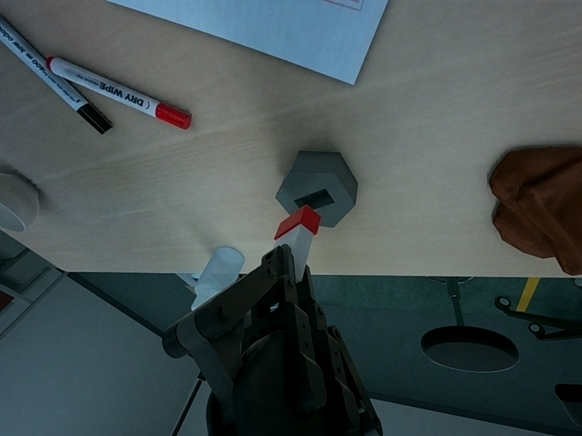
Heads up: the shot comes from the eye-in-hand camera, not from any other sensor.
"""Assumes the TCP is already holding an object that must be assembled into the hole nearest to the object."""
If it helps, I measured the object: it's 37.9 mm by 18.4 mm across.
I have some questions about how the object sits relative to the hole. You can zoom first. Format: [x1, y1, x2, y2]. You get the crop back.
[240, 150, 360, 270]
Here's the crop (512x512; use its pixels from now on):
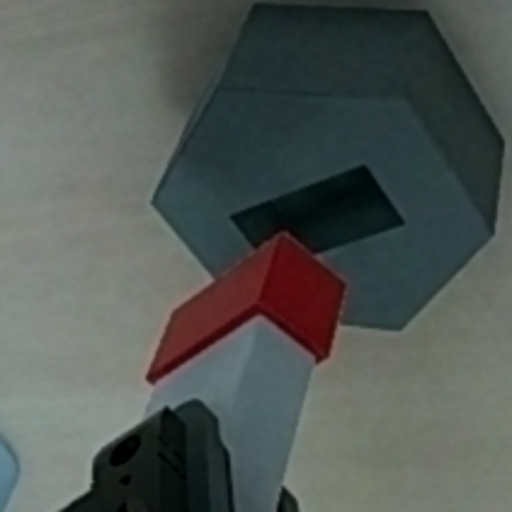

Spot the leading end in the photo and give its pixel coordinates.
(256, 297)

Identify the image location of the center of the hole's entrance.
(315, 220)

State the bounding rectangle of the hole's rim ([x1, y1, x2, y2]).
[227, 163, 406, 270]

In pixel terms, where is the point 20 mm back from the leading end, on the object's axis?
(234, 366)

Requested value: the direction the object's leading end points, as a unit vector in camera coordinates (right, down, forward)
[0.25, -0.68, 0.69]

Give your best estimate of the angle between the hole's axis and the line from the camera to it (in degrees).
42

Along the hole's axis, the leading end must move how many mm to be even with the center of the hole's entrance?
38.3 mm

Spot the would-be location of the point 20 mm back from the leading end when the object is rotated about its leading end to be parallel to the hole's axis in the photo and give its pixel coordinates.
(234, 367)

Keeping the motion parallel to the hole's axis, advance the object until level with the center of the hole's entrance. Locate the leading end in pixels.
(293, 184)

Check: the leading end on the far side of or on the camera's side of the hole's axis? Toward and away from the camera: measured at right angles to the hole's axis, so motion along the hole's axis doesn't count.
Camera's side

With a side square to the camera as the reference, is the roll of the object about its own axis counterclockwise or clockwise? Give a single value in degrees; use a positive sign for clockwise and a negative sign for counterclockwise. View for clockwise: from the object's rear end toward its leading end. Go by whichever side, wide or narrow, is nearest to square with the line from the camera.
+28

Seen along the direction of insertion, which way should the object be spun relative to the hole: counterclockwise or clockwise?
It should be spun clockwise.

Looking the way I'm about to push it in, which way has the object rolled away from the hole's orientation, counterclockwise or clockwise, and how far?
Counterclockwise, 15°.
